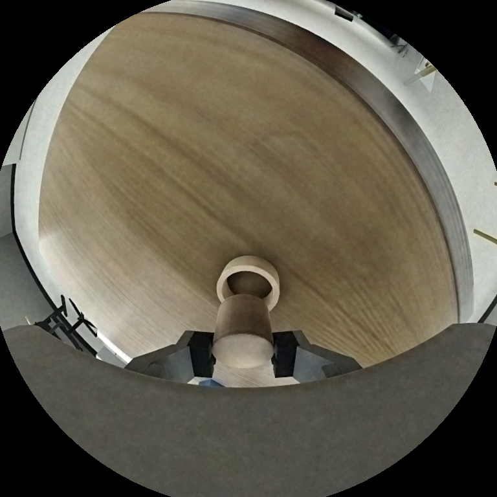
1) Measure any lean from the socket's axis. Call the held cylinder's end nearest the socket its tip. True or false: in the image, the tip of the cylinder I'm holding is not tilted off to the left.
False

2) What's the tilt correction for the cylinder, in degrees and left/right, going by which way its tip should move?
8° right

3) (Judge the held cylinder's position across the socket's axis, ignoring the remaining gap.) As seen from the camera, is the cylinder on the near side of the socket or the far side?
far

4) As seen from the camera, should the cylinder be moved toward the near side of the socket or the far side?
near
